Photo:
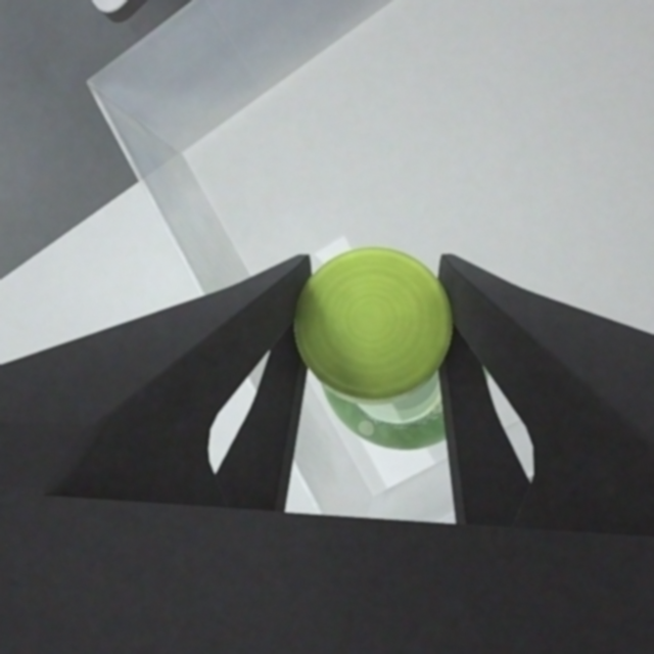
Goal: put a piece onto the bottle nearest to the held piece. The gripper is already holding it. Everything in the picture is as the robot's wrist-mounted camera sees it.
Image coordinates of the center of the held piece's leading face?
(372, 332)

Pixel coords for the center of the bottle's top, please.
(393, 373)

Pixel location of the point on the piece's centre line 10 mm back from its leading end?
(371, 320)

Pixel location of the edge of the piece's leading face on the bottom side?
(372, 405)

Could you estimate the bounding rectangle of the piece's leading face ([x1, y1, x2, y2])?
[301, 265, 446, 405]

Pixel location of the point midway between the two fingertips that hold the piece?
(374, 278)

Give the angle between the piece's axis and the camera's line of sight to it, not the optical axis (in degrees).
13

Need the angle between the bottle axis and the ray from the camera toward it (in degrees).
5

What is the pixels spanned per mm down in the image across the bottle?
3.8

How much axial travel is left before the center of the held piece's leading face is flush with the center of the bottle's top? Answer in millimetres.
Unclear when looking along the axis: roughly 22 to 35 mm. A look from the side would settle it.

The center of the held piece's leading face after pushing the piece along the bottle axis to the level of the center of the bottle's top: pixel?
(383, 335)

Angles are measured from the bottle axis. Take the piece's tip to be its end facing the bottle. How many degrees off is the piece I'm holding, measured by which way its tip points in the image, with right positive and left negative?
-5°

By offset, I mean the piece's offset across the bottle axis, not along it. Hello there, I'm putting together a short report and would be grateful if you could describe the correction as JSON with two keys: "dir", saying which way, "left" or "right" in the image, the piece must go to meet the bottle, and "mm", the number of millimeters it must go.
{"dir": "right", "mm": 3}

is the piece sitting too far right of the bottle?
no

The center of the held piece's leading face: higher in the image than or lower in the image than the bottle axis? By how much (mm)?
10 mm higher

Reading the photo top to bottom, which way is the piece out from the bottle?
Toward the top

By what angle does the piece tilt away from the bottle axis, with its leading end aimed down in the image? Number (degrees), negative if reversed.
+11

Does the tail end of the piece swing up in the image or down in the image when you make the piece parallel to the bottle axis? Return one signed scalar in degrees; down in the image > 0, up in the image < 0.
+11

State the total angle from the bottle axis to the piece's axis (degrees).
12
